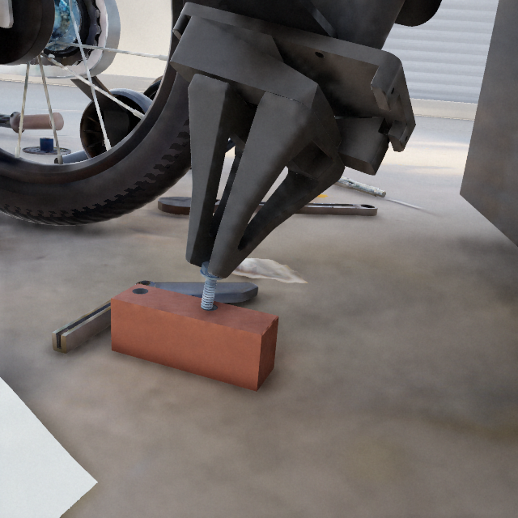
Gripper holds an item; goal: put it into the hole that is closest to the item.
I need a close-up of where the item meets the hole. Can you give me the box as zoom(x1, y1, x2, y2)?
zoom(150, 220, 250, 320)
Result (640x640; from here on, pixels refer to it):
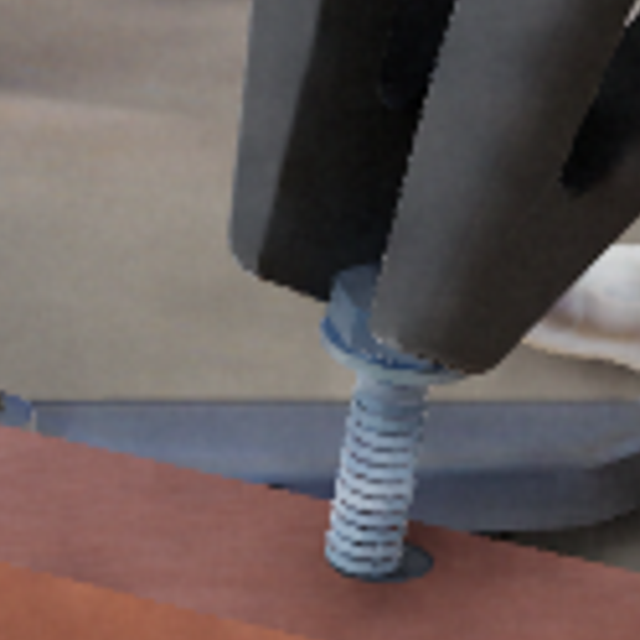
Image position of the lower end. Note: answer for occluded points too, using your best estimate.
(362, 555)
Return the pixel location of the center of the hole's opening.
(381, 560)
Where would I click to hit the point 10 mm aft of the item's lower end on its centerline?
(384, 435)
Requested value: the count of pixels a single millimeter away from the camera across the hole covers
5.5
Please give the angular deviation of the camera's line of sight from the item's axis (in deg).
62
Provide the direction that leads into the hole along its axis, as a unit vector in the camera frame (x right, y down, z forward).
[-0.08, 0.95, 0.32]
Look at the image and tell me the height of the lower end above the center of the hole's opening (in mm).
2
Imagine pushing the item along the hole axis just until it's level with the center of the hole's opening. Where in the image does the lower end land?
(361, 581)
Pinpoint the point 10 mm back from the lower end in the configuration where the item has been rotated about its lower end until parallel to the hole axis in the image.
(368, 430)
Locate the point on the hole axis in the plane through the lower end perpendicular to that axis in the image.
(382, 535)
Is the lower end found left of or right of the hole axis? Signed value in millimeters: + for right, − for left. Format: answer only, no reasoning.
-1
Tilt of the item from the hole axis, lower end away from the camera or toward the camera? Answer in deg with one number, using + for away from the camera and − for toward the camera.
+4
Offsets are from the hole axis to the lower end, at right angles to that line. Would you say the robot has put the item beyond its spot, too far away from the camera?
No
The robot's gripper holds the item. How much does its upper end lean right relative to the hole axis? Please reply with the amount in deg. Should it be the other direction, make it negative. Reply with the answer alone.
+7
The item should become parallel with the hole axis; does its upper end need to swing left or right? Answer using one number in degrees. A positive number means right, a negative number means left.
-7
